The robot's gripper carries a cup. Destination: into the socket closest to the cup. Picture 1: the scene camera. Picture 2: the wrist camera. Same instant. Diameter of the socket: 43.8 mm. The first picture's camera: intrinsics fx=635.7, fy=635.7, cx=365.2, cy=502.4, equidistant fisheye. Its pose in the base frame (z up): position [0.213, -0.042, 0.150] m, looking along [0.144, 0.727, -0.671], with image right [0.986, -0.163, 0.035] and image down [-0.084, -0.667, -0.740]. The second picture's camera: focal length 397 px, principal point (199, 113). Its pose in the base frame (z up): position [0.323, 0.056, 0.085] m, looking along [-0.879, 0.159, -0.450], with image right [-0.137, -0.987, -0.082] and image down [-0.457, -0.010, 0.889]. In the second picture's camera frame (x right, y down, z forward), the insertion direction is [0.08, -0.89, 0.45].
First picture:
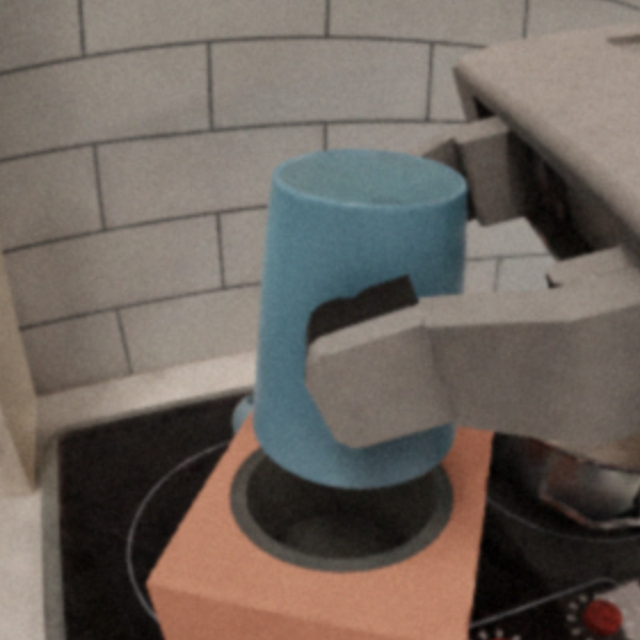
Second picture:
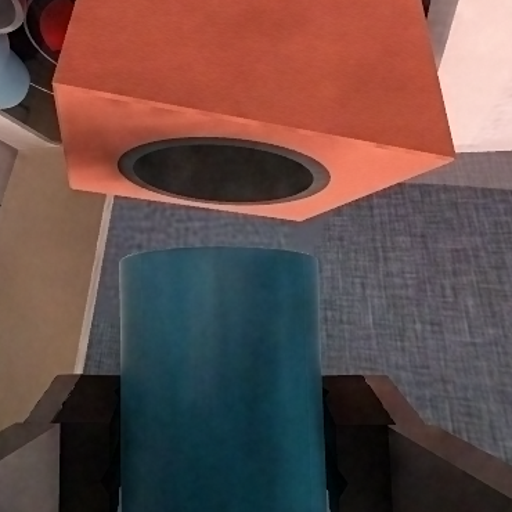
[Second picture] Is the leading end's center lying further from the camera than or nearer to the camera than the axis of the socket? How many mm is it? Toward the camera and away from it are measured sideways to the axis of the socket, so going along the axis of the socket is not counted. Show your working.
The second picture: leading end at (217, 262), socket at (221, 178)
The first picture: leading end at (354, 417), socket at (341, 488)
Let g be the gap along the axis, d the offset away from the second picture's camera, and s the offset to the right in the second picture
s ≈ 0.2 mm
In the second picture it looks 18.1 mm out along the axis: 0.95 g + 0.3 d = 18.1
In the first picture it looks 2.5 mm across the axis (right is positive): -1.0 d + 0.04 s = 2.5
Solving: g = 19.8 mm, d = -2.5 mm
=> Nearer, 2.5 mm

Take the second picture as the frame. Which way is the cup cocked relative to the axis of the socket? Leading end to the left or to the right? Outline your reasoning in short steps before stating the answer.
Leading end at (217, 262)
30 mm back along its center line: (221, 435)
If it were straight, that would be at (207, 433)
The difference has a component of 13.7 px to the right
At about 5.44 px/mm, that's 13.7 / 5.44 = 2.5 mm
Its back end leans asin(2.5 / 30) = 5° that way, so its leading end points to the left
=> Left

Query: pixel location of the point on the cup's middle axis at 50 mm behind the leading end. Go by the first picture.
(369, 185)

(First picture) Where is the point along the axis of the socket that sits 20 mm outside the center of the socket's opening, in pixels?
(342, 415)

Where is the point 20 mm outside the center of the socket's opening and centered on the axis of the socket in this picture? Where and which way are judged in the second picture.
(216, 264)

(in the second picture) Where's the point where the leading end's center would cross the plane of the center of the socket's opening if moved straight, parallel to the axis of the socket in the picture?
(222, 175)

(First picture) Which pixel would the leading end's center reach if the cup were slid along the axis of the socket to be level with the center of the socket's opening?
(352, 488)

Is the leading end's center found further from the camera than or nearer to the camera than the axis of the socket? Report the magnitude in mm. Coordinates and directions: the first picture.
Nearer, 0.1 mm
